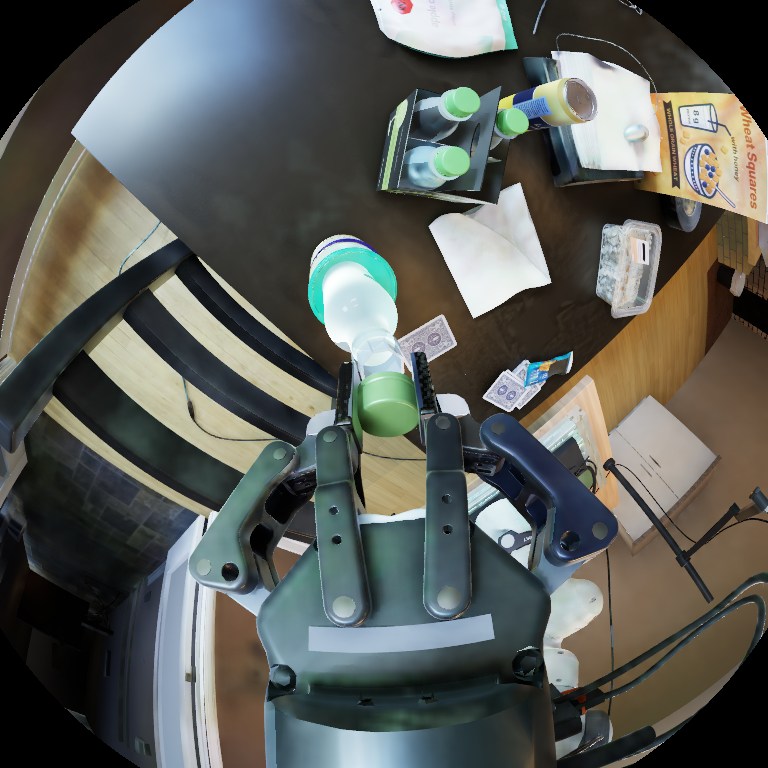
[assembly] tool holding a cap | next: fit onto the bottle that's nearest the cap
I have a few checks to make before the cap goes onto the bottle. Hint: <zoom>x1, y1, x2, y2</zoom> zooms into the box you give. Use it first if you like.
<zoom>310, 320, 440, 450</zoom>
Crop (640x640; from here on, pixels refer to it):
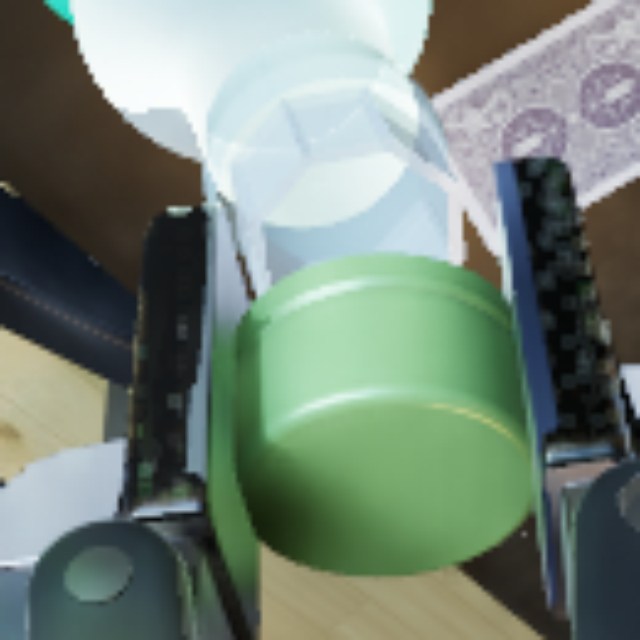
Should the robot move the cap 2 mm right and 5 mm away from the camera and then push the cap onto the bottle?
Not yet. That move goes the wrong way. Swing the cap's rear end 13° right and 10° toward the camera, pivoting on its leading end. Shift the cap 2 mm right and 5 mm toward the camera. Then push it straight on.
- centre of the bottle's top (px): [358, 241]
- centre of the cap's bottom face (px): [378, 356]
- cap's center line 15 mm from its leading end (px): [387, 487]
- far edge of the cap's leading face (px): [420, 442]
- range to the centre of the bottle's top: 14.9 cm
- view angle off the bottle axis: 32°
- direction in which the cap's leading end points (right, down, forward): [-0.04, -0.73, 0.68]
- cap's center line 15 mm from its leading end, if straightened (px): [417, 455]
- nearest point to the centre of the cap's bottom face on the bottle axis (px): [384, 302]
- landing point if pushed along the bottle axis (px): [353, 293]
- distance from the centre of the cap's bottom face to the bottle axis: 6 mm
